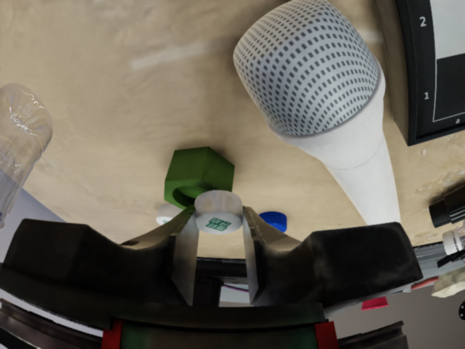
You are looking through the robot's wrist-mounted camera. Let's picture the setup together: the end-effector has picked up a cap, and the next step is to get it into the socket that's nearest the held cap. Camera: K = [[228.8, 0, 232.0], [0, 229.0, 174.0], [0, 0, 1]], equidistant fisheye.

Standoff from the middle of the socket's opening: 4 mm
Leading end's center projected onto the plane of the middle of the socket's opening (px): (219, 198)
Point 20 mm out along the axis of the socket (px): (189, 226)
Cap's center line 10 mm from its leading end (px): (218, 217)
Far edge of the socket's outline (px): (194, 209)
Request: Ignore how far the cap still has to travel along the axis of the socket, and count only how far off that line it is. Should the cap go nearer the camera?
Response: No
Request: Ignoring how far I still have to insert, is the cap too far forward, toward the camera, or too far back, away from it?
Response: It's too far forward.
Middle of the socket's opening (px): (195, 199)
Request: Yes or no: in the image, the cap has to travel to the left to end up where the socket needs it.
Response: Yes
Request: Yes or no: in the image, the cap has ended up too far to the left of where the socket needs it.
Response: No
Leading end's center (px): (218, 203)
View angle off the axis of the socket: 61°
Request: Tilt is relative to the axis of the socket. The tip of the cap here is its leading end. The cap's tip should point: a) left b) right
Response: b
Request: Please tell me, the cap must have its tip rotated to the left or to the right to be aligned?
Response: To the right.
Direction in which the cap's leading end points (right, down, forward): [-0.03, -0.77, 0.64]
